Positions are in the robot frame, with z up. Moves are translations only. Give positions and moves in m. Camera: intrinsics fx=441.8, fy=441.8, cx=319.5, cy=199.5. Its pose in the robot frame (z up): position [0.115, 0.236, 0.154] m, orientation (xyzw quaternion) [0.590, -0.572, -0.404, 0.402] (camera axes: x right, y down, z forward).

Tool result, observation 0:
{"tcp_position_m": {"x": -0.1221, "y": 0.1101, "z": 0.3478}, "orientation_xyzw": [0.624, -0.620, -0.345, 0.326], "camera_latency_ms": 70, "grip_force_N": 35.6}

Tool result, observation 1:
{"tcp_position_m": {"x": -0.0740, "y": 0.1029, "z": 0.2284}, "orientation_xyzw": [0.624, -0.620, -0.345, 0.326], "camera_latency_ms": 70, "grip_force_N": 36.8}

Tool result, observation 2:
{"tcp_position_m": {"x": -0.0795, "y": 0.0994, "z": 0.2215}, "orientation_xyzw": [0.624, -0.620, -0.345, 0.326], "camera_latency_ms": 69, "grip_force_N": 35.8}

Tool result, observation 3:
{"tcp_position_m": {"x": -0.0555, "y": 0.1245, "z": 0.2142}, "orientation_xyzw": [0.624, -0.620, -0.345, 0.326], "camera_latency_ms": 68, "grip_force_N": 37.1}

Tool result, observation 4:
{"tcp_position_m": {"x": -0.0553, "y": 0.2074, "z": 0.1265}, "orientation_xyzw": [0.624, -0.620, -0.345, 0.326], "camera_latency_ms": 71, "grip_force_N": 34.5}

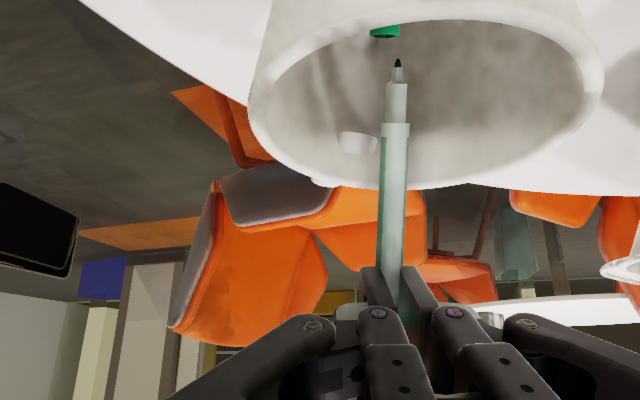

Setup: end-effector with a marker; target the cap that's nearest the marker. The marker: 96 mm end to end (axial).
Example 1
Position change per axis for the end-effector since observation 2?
{"x": 0.0242, "y": 0.1080, "z": -0.0950}
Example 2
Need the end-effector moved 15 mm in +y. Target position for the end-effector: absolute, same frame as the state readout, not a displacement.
{"x": -0.0553, "y": 0.2224, "z": 0.1265}
